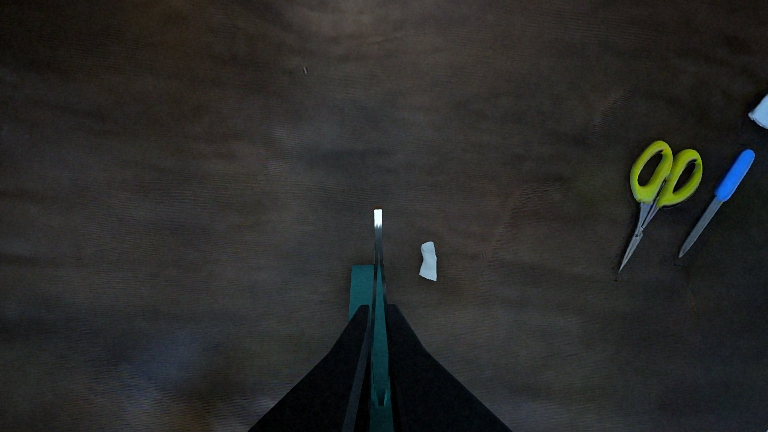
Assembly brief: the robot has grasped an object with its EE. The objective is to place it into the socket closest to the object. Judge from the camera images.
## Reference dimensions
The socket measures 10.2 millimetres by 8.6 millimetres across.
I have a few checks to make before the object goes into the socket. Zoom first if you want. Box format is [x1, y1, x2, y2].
[320, 312, 440, 432]
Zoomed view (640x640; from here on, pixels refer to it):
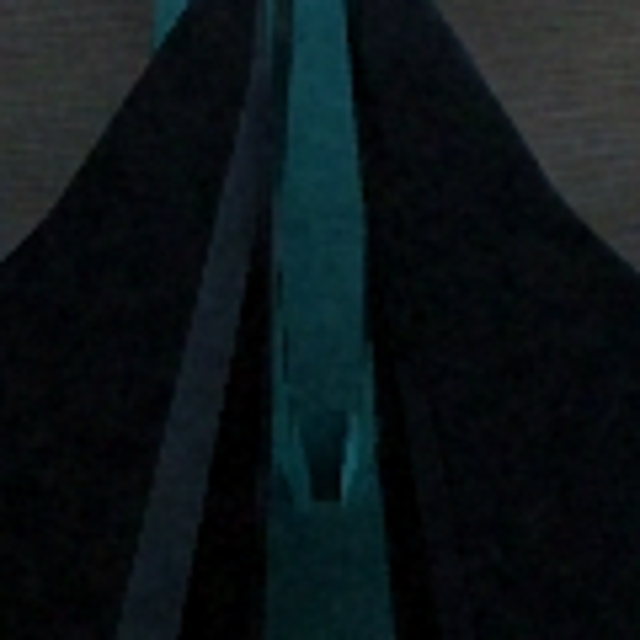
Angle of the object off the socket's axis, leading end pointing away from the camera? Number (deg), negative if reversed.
+7
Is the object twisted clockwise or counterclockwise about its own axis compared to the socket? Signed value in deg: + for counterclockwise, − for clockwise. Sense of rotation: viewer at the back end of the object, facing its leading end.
-2
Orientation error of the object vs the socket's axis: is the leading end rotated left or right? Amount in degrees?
1° right
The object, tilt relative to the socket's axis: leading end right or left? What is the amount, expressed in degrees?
1° right
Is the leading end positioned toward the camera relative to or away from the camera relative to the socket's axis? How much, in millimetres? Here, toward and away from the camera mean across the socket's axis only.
10.5 mm toward
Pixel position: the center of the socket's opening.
(284, 455)
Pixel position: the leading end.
(326, 495)
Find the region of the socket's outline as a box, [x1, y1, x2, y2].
[219, 408, 352, 506]
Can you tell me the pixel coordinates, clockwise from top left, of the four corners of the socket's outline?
(219, 415), (345, 408), (352, 499), (219, 506)
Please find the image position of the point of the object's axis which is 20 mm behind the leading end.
(322, 296)
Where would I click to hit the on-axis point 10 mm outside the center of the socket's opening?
(282, 354)
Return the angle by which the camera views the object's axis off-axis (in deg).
35
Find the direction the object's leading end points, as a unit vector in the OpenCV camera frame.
[0.01, 0.91, 0.42]
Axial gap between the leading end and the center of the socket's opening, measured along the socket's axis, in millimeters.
7.5 mm
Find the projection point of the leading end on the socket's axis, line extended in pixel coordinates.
(283, 380)
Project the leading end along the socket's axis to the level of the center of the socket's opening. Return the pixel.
(327, 574)
